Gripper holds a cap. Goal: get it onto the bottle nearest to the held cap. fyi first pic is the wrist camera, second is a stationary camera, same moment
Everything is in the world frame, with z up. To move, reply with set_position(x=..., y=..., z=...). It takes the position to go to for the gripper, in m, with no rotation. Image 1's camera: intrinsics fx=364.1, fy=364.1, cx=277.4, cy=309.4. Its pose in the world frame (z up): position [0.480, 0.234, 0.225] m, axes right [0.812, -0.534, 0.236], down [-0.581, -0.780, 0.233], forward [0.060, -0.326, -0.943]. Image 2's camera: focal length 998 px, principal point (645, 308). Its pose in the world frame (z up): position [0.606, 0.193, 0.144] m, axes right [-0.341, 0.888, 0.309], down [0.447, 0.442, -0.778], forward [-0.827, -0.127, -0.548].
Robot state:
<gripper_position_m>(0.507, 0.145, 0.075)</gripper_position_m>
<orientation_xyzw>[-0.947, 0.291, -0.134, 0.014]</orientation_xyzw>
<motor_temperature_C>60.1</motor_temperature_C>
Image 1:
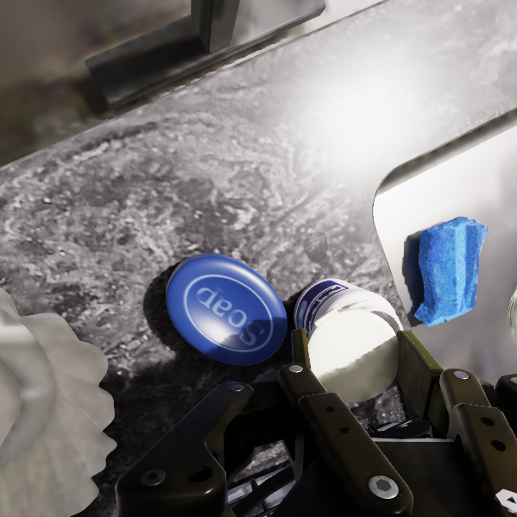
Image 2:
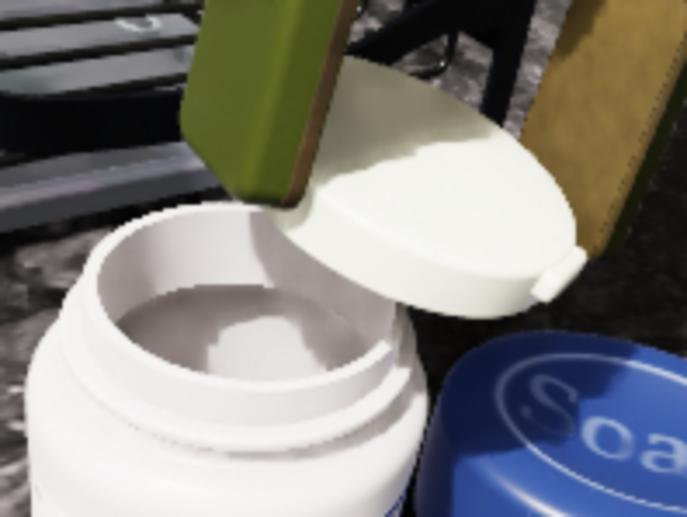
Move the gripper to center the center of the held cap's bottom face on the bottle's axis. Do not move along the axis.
set_position(x=0.521, y=0.135, z=0.075)

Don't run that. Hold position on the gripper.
set_position(x=0.507, y=0.145, z=0.075)
